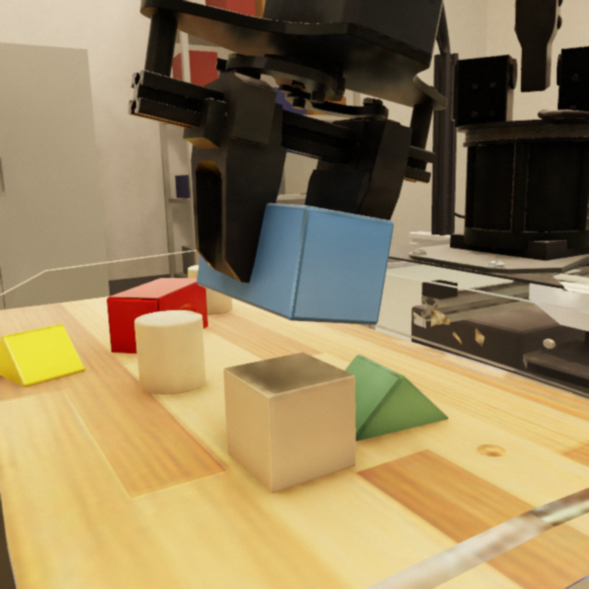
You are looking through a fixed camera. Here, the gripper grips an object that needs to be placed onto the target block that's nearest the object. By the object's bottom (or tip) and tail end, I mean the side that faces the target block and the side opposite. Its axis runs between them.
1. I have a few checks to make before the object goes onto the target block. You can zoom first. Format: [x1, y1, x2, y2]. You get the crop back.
[170, 200, 430, 460]
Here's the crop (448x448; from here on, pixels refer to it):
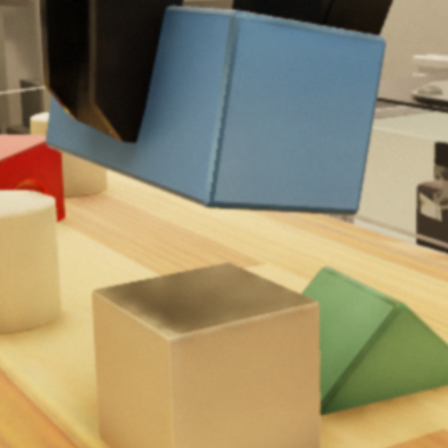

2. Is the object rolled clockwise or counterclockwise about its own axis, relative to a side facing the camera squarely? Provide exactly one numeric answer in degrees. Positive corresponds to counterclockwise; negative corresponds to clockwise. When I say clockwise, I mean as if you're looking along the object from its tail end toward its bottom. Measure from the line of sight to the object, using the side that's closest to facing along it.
+31.4

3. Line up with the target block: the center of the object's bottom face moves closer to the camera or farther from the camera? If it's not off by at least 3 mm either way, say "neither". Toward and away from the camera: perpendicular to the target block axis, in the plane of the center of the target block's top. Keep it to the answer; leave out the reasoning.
Closer

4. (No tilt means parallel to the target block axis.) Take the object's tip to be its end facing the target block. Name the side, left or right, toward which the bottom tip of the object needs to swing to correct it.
right

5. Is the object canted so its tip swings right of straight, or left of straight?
Left

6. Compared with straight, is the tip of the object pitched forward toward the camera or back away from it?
The tip is pitched forward toward the camera.

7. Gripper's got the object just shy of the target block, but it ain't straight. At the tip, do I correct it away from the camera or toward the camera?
Away

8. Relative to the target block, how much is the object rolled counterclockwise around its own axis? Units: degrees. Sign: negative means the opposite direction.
+0.5

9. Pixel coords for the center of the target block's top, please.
[201, 294]

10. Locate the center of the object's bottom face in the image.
[186, 178]

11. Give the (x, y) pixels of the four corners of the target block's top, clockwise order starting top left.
[87, 288], [228, 259], [323, 300], [168, 337]

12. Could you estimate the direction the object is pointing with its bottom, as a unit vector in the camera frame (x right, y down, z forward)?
[-0.14, 0.98, 0.10]

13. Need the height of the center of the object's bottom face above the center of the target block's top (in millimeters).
20.1

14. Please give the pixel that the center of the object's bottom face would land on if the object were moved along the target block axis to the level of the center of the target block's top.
[189, 288]

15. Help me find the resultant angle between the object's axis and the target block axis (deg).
11.3

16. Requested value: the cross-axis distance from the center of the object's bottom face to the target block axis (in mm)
4.3
